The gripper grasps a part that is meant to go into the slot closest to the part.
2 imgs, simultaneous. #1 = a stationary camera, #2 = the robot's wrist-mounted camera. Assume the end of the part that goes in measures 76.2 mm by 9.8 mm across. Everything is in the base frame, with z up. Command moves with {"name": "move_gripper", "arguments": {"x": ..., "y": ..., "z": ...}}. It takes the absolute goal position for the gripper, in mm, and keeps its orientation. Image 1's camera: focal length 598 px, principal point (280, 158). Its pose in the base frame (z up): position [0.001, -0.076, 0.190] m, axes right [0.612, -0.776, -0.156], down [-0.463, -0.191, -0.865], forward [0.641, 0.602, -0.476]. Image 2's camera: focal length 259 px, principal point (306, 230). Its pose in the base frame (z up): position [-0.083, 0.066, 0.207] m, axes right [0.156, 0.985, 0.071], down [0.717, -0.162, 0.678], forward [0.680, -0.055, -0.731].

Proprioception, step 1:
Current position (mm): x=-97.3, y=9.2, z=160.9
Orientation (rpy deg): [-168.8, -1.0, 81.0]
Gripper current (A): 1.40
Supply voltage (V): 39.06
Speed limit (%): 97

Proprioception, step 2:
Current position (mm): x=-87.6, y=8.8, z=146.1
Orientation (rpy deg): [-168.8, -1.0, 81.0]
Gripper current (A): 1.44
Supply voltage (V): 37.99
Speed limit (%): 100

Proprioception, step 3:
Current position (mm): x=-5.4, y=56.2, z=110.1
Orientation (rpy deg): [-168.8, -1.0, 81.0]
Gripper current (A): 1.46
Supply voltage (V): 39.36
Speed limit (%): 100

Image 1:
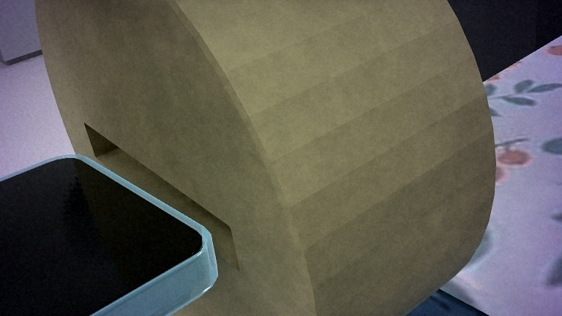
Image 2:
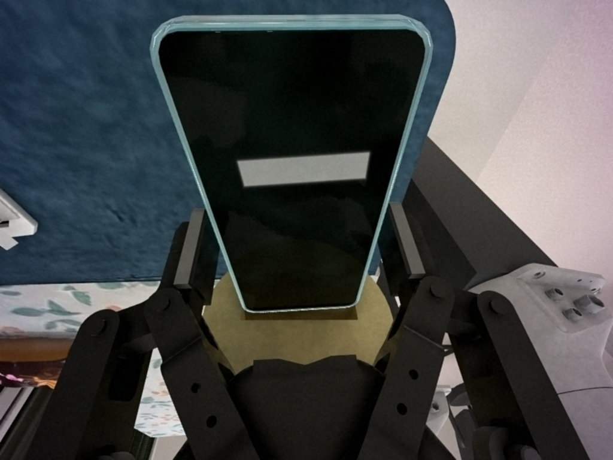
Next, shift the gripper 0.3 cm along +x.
{"name": "move_gripper", "arguments": {"x": -2.4, "y": 56.2, "z": 110.1}}
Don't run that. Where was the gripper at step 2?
x=-87.6, y=8.8, z=146.1
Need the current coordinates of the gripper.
x=-5.4, y=56.2, z=110.1
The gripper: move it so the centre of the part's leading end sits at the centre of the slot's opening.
{"name": "move_gripper", "arguments": {"x": -2.7, "y": 54.7, "z": 114.2}}
